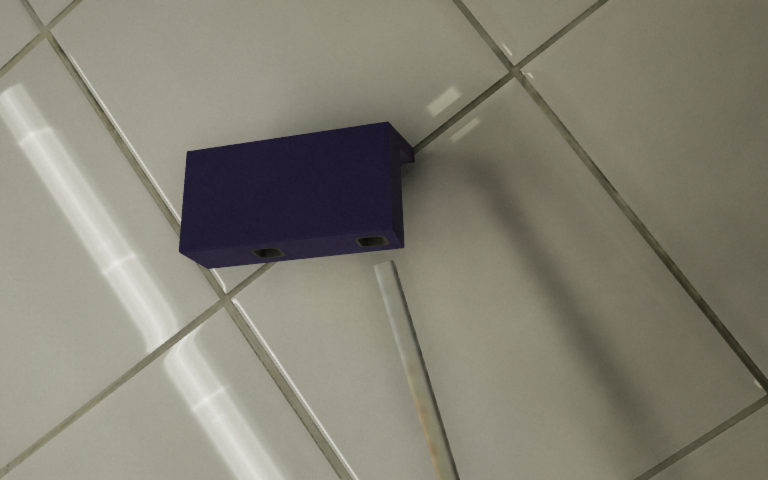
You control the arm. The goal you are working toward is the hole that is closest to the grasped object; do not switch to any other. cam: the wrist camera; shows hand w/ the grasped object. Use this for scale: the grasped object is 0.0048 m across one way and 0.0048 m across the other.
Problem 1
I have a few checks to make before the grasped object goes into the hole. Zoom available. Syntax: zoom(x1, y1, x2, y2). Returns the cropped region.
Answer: zoom(320, 210, 450, 340)
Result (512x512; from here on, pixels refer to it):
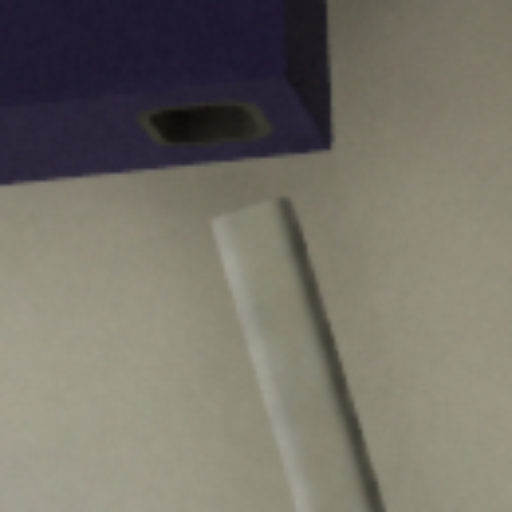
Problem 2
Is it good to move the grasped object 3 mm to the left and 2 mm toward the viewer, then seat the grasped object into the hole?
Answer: No. Swing the grasped object's back end 14 degrees to the left and 5 degrees toward the viewer, pivoting on its leading end. Twist it 3 degrees anticlockwise, as seen from its back end. Then make that move, and slide it straight in.
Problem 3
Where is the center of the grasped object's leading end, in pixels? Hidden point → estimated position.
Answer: (253, 214)
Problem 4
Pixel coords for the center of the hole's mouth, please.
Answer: (205, 124)
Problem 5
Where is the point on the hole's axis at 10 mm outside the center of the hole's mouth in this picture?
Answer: (210, 288)
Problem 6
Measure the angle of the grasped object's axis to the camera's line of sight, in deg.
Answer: 78 degrees
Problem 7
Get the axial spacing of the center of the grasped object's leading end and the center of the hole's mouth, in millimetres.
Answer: 5 mm
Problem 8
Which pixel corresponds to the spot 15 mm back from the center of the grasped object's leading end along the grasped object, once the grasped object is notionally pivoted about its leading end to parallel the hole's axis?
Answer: (262, 466)
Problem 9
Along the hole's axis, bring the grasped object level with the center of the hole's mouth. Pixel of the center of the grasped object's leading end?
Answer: (250, 133)
